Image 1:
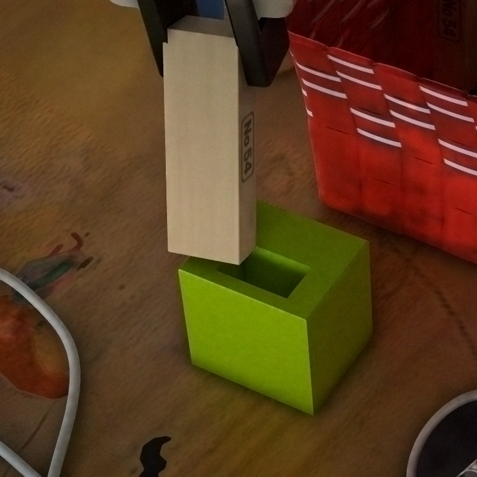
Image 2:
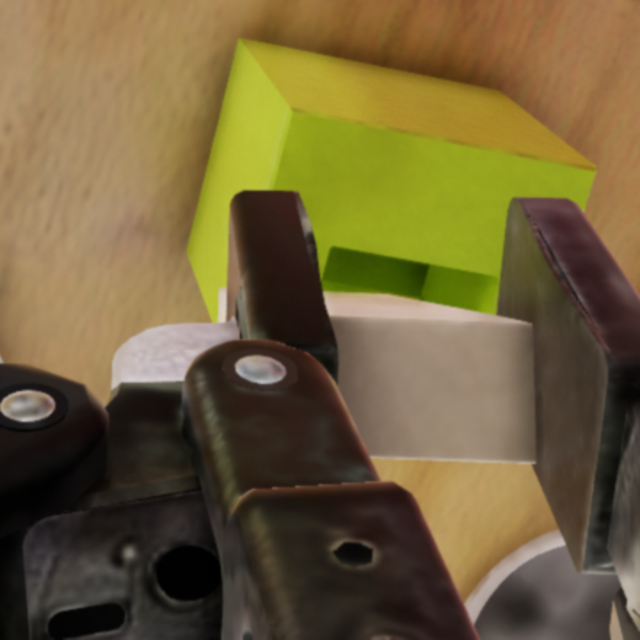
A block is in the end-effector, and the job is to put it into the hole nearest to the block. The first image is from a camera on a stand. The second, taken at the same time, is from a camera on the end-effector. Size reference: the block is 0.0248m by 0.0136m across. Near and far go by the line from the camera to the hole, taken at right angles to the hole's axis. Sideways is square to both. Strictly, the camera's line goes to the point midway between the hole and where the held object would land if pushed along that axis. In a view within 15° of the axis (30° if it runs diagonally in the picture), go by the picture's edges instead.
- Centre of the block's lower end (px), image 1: (212, 250)

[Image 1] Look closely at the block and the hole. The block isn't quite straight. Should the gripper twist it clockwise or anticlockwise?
clockwise

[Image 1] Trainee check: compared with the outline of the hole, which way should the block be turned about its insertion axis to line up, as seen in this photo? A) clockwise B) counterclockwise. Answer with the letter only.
A
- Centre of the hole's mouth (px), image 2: (402, 308)

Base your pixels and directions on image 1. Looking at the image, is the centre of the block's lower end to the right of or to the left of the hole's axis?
Left
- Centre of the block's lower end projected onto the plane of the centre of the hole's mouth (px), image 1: (213, 262)
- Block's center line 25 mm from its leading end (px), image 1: (211, 177)
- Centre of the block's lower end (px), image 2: (302, 337)

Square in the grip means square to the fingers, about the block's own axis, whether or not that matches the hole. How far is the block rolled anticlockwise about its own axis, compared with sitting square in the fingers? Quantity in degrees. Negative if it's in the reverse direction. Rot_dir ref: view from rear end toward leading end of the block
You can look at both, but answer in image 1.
-1
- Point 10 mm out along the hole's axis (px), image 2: (420, 335)
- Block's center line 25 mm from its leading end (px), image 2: (331, 351)
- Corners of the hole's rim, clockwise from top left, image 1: (240, 240), (311, 267), (286, 298), (215, 270)
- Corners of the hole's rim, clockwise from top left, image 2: (330, 245), (499, 277), (472, 370), (305, 340)

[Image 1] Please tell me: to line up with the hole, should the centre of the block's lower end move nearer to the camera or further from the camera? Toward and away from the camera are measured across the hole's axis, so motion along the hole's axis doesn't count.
Nearer

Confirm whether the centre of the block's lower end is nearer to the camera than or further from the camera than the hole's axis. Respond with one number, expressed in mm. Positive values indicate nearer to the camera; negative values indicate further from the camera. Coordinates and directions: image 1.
-5.1
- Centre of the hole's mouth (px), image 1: (263, 268)

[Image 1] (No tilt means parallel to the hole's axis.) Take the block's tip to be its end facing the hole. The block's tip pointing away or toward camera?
toward
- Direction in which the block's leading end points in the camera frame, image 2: [-0.04, 0.09, 0.99]

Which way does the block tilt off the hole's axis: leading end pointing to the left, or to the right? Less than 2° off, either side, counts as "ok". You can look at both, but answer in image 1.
Left

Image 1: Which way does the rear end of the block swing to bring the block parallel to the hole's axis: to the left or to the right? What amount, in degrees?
5° left
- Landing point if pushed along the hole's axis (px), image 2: (294, 322)
